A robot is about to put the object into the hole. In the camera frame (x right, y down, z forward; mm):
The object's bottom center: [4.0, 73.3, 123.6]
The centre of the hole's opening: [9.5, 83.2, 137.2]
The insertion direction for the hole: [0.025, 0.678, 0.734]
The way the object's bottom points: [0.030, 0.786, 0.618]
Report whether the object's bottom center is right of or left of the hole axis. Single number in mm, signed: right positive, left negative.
-5.2
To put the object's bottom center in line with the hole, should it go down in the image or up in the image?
Up
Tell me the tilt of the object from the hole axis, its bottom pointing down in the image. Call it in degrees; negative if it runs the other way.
9
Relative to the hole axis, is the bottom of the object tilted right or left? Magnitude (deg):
0 degrees
